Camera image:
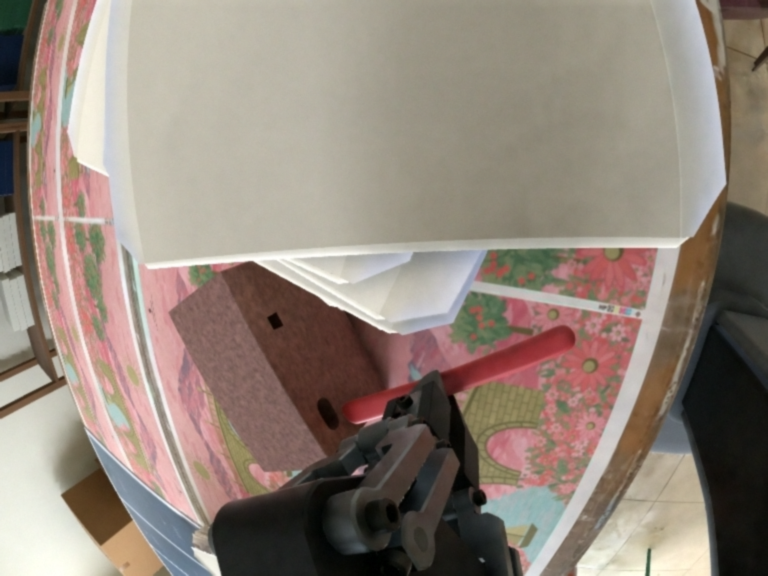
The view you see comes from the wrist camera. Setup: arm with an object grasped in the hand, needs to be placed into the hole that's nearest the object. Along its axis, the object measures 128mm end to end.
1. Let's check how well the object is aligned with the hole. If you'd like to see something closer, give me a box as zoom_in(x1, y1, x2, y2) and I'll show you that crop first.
zoom_in(280, 360, 410, 490)
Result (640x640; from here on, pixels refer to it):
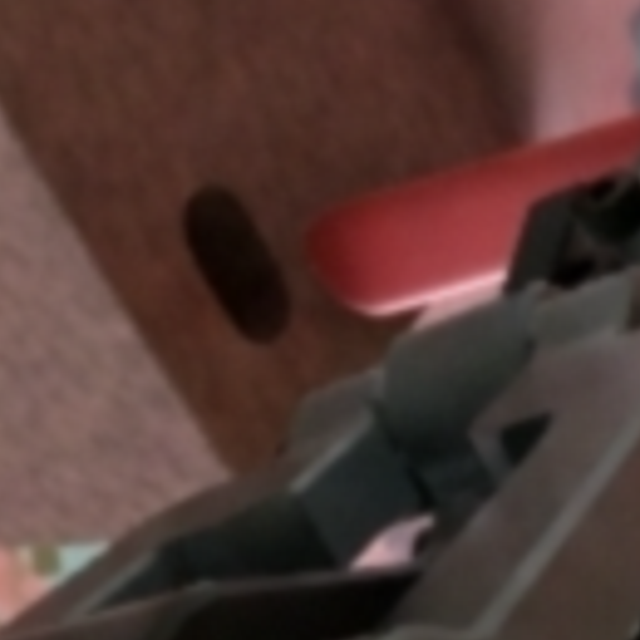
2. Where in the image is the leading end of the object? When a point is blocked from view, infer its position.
(321, 271)
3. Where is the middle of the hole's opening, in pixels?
(238, 265)
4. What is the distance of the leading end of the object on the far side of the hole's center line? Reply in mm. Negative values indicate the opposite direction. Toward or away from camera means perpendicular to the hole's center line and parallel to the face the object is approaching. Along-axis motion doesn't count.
9
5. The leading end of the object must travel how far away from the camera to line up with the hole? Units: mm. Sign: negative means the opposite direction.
-9
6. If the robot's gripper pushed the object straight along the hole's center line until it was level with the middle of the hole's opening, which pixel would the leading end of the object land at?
(294, 277)
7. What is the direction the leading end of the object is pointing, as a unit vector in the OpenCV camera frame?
[-0.75, 0.42, 0.51]
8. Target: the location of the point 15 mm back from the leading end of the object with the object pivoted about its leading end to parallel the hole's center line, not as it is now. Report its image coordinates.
(425, 248)
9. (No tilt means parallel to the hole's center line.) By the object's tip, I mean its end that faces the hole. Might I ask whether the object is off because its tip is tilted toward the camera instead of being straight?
No
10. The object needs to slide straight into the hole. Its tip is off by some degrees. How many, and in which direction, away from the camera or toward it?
5 degrees, away from the camera.
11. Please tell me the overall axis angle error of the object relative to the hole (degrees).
6°
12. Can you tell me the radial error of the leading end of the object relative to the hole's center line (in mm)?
9 mm
